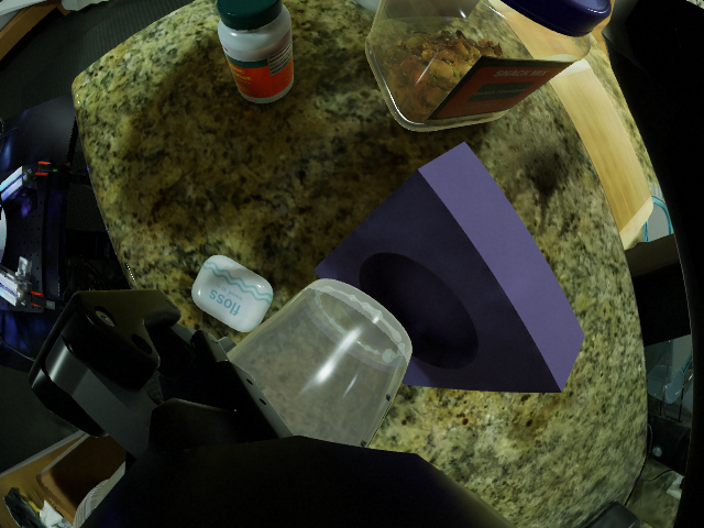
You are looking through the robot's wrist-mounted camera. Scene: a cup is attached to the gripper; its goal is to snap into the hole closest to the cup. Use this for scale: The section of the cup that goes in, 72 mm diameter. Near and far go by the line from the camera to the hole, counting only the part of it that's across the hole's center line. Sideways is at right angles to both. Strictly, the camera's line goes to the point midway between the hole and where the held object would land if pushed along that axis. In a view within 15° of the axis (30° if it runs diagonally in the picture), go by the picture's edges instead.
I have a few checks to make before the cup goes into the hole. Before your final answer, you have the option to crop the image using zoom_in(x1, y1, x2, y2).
zoom_in(160, 118, 570, 528)
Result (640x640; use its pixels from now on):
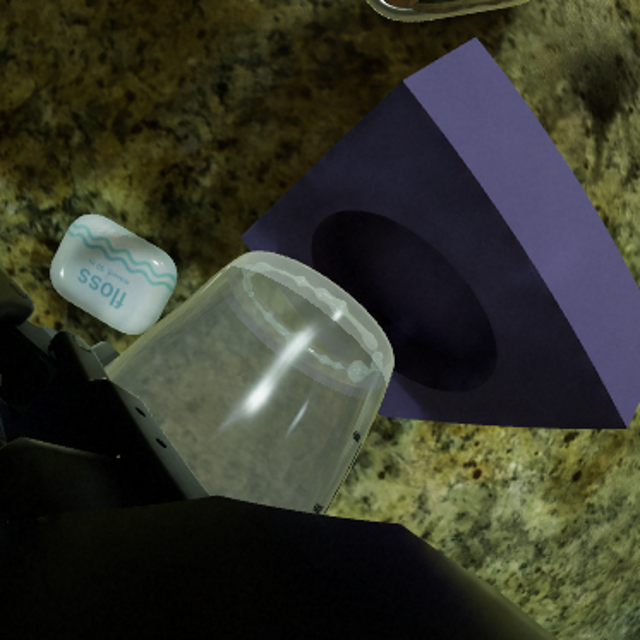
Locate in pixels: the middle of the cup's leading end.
(316, 313)
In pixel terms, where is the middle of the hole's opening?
(395, 309)
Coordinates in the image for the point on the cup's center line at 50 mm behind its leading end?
(229, 425)
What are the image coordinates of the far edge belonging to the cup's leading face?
(298, 334)
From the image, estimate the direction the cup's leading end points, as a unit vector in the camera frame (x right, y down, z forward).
[0.58, -0.67, 0.47]
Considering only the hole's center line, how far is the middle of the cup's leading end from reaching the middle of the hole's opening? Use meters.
0.0096 m
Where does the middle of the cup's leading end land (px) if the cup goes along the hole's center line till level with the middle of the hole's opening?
(334, 297)
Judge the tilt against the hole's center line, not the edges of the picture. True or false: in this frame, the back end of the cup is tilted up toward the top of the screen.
False
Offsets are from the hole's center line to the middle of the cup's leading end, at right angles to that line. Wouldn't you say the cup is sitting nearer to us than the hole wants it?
No
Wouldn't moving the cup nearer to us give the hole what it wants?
Yes
